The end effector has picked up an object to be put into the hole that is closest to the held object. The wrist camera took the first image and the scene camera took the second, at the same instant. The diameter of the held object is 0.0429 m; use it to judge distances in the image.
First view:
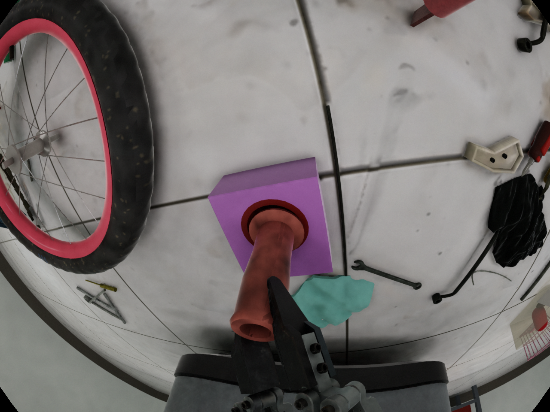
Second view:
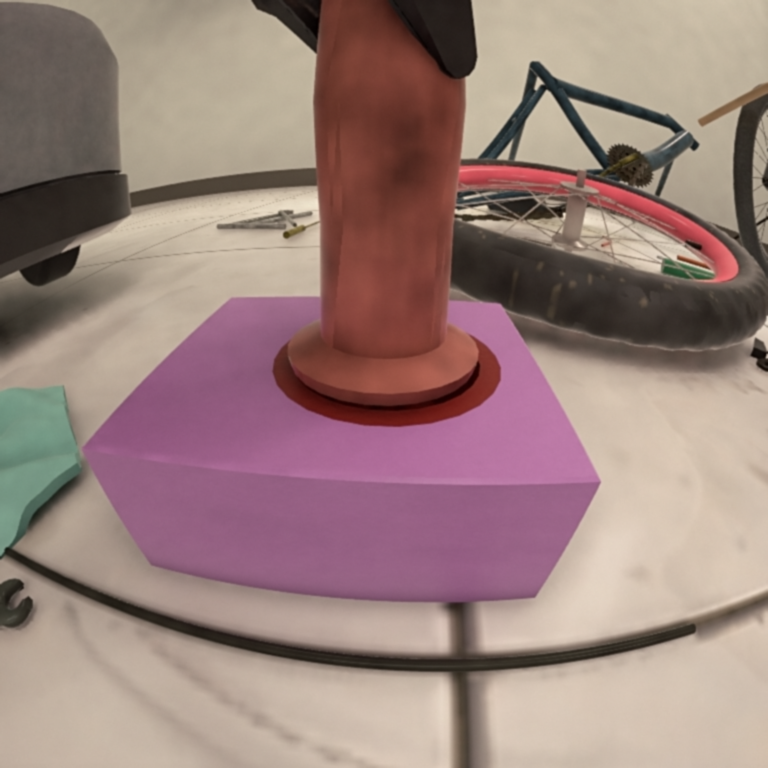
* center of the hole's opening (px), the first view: [274, 228]
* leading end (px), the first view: [276, 230]
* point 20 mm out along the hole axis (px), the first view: [270, 245]
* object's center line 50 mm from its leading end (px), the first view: [266, 280]
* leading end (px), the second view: [382, 354]
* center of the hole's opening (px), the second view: [387, 356]
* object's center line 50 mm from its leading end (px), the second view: [388, 125]
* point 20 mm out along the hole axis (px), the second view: [389, 274]
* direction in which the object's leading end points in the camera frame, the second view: [-0.02, 0.86, 0.52]
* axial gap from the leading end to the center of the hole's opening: 1.7 mm
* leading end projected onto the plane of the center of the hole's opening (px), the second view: [382, 360]
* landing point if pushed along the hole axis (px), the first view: [277, 229]

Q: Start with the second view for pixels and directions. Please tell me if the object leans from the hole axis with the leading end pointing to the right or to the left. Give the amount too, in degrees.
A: 0°

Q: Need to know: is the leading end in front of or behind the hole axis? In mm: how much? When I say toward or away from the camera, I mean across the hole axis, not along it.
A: in front, 1.9 mm

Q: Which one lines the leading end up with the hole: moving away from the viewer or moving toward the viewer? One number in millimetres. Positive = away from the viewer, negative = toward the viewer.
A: 1.9
